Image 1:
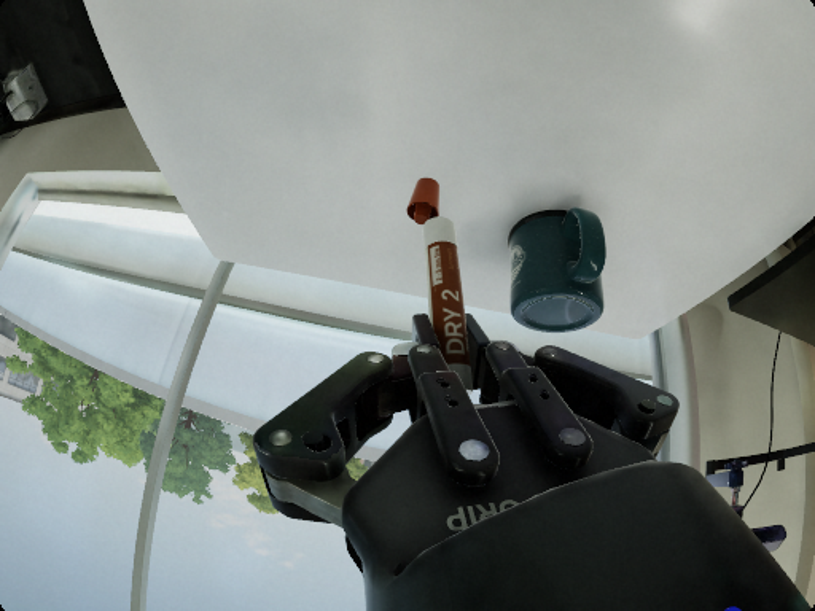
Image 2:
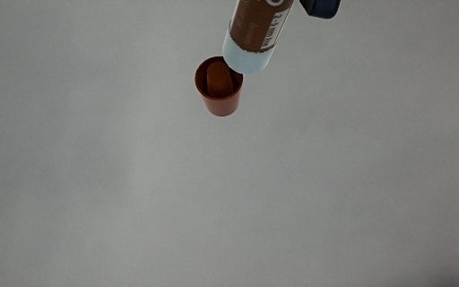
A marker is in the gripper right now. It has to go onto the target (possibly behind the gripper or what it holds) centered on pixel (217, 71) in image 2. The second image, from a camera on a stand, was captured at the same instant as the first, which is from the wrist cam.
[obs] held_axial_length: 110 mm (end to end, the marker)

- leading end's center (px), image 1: (438, 227)
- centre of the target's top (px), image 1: (421, 220)
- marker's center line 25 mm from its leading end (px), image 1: (442, 264)
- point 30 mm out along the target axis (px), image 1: (412, 263)
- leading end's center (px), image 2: (245, 54)
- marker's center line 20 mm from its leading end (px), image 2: (256, 25)
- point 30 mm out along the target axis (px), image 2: (212, 31)
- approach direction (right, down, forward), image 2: [0.04, 0.32, 0.95]
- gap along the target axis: 6.5 mm
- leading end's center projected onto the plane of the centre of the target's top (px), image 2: (245, 62)
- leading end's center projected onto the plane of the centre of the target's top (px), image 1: (439, 218)
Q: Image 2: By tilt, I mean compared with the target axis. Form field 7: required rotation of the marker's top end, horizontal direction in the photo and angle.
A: Left, 11.7°
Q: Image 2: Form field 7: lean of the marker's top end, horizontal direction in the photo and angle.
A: Right, 11.7°
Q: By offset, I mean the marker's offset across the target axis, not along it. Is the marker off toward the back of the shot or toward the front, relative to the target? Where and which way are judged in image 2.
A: Toward the back
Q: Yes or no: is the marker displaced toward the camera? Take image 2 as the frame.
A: No
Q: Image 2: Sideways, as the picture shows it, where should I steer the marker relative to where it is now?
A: Further left
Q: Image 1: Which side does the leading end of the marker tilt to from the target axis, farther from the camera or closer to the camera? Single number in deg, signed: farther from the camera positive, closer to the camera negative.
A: 2.5
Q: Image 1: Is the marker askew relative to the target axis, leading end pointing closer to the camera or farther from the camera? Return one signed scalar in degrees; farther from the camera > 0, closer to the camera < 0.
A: 2.5
